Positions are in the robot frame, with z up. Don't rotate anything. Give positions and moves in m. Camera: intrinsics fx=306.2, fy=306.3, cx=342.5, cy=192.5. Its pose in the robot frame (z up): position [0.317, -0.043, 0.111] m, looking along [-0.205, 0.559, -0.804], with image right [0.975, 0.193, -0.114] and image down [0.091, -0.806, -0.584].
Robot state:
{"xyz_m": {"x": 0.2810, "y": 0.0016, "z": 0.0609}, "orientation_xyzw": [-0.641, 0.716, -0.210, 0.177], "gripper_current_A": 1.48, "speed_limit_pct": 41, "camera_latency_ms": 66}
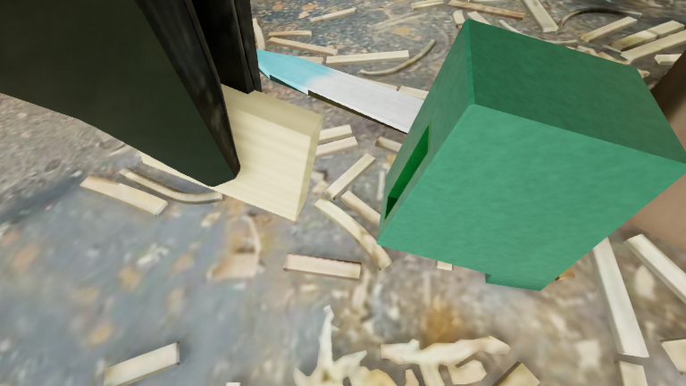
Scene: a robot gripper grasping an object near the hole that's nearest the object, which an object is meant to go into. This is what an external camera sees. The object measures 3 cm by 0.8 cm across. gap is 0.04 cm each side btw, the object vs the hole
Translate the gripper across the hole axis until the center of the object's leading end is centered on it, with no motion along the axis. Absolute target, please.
{"x": 0.2808, "y": 0.0089, "z": 0.0603}

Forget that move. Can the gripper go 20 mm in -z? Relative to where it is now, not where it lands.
{"x": 0.0000, "y": 0.0000, "z": -0.0200}
